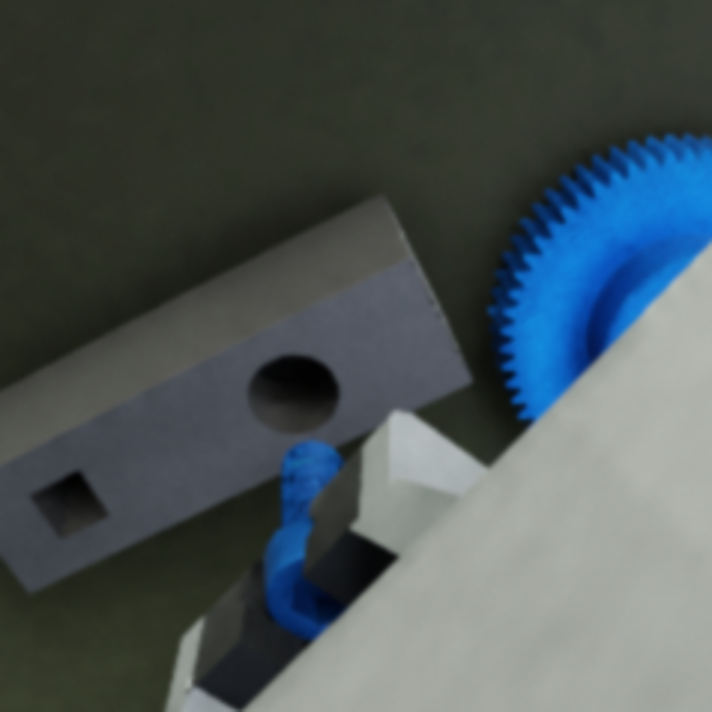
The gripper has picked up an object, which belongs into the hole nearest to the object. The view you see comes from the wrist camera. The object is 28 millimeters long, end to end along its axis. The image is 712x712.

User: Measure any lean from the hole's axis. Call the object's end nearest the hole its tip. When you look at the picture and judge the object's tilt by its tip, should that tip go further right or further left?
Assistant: The tip should go further left.

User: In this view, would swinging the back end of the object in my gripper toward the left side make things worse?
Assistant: Yes

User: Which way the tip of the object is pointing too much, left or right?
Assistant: It points too much to the right.

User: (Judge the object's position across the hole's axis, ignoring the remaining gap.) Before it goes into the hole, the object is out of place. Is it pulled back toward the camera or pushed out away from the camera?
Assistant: Pushed out

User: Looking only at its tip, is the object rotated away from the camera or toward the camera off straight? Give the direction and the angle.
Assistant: Toward the camera, 3°

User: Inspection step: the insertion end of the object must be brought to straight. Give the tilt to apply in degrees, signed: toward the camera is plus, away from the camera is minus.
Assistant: -3°

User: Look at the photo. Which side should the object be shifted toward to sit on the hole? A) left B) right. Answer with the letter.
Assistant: A
